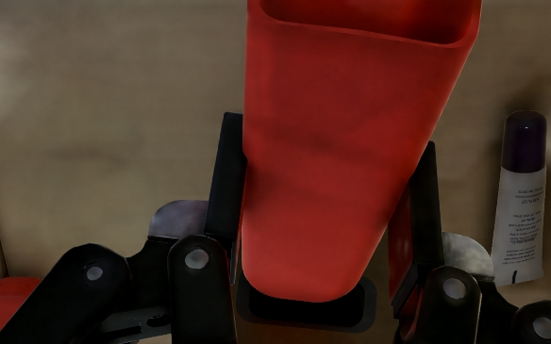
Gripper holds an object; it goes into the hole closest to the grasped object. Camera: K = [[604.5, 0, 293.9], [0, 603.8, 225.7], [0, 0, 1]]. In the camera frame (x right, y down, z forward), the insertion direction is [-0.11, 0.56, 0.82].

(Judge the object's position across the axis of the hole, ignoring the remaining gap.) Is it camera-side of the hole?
No.

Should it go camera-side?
Yes.

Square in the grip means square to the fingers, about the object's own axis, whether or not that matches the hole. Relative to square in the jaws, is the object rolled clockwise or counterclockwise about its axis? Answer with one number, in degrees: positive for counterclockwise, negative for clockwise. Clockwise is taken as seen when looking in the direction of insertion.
0

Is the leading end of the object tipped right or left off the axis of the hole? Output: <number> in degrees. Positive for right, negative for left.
0

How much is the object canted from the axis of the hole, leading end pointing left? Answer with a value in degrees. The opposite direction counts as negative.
0

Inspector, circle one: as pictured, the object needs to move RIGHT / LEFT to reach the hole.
Right

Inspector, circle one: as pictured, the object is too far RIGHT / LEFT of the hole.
Left
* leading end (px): (296, 282)
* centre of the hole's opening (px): (307, 298)
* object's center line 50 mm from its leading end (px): (319, 189)
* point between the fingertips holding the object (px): (324, 150)
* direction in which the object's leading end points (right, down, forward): [-0.11, 0.56, 0.82]
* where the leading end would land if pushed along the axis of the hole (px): (295, 289)
